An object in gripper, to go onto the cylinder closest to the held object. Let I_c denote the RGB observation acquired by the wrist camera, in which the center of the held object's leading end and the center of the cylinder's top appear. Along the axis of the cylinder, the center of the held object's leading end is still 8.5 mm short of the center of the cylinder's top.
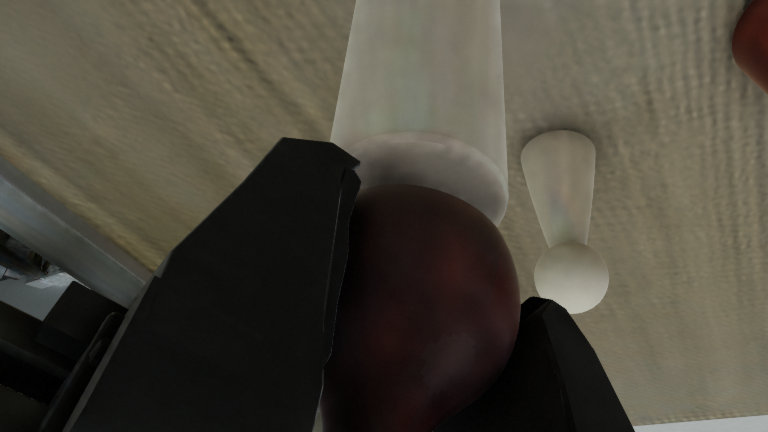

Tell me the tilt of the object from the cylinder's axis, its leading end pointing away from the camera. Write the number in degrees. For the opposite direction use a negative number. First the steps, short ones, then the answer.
If it were straight, the object would be seen about 55° from end-on
It's seen about 51° from end-on
Its rear end leans 55 - 51 = 4° closer to the camera, so its leading end points farther from the camera
=> 4
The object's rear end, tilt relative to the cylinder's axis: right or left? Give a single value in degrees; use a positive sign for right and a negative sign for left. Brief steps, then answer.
Leading end at [414, 252]
20 mm back along its center line: [386, 369]
If it were straight, that would be at [405, 378]
The difference has a component of 20.2 px left
At about 7.75 px/mm, that's 20.2 / 7.75 = 2.6 mm
Its rear end leans asin(2.6 / 20) = 7° that way, so its leading end points right
=> -7
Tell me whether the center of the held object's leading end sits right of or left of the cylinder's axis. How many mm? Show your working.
Leading end at [414, 252], cylinder at [413, 206]
Gap along the axis ≈ 8.5 mm
Pushed straight on, it lands at [417, 207]
Its miss has a component of 3.2 px right
Scale that way ≈ 6.39 px/mm
Offset = 3.2 / 6.39 = 0.5 mm
=> 0.5 mm right
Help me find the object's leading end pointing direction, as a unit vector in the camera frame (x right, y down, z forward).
[0.21, -0.72, 0.66]
